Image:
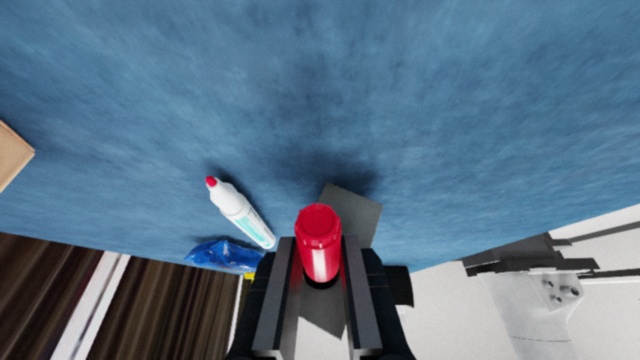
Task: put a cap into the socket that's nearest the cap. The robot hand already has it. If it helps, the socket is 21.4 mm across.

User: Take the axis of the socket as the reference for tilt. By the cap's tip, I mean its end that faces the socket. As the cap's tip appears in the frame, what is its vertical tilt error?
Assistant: Tip tilted down
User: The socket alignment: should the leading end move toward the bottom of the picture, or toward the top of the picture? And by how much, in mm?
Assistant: 0 mm
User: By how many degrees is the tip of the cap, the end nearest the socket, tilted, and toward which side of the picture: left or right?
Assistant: 3° to the right
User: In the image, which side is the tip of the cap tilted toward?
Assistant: Right
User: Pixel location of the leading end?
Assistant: (321,263)
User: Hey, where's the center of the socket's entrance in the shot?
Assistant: (321,265)
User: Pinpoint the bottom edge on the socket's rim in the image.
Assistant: (321,289)
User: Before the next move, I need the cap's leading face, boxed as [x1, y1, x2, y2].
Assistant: [304, 246, 338, 282]
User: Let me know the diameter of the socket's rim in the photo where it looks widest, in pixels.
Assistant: 46
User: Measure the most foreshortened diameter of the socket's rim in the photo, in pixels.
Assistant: 43
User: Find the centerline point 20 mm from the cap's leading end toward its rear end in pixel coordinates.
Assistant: (320,247)
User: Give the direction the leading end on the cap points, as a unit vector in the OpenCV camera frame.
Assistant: [0.04, 0.65, 0.76]
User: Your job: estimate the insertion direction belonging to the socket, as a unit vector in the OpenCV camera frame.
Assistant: [-0.01, 0.50, 0.86]
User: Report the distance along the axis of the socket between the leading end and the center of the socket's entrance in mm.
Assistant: Unclear from nearly end-on: roughly 0 to 7 mm. A look from the side would settle it.
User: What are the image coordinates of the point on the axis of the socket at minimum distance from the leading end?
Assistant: (321,264)
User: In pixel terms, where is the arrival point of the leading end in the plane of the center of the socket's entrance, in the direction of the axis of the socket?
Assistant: (321,264)
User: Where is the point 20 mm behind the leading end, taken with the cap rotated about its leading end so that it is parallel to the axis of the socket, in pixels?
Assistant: (322,257)
